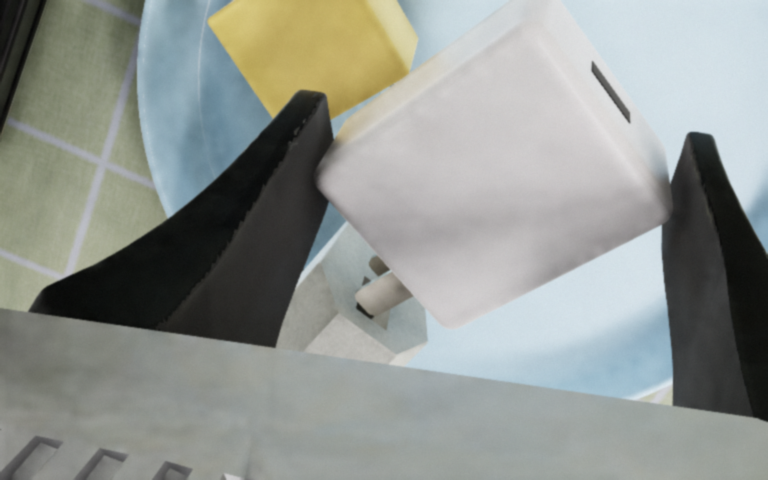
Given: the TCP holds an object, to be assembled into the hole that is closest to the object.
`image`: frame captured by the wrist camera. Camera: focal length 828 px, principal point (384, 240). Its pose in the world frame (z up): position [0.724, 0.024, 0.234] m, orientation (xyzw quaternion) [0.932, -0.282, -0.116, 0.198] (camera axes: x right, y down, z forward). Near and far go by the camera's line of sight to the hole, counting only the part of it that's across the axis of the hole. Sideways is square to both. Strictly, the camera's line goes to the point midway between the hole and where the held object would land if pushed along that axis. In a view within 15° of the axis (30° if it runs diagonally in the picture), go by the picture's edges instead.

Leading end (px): (369, 288)
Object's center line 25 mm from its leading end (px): (458, 237)
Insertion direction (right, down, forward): [-0.61, 0.68, 0.40]
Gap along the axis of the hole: 4.0 mm
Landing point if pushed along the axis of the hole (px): (358, 299)
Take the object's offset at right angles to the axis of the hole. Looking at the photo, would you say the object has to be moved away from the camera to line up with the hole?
Yes
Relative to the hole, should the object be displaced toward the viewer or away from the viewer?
Away from the viewer
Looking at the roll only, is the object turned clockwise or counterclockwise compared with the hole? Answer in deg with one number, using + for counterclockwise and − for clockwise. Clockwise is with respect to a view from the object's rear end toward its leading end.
0
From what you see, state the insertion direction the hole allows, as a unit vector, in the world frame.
[-0.96, -0.29, 0.00]
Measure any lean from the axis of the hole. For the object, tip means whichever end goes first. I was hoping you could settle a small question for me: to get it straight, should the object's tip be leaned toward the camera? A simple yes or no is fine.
Yes
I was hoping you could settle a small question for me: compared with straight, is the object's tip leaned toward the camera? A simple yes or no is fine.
No
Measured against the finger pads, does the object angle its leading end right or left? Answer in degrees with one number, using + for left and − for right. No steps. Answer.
48
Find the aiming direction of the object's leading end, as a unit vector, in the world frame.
[-0.98, -0.07, -0.17]
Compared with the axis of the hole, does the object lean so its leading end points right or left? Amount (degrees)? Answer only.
14 degrees left
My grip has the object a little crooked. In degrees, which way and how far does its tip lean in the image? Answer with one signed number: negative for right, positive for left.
14°
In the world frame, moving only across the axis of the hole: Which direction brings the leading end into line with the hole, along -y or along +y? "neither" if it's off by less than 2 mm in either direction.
-y
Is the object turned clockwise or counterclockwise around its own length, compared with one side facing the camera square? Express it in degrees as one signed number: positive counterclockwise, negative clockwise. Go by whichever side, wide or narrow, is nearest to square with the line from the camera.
23
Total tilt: 16 degrees
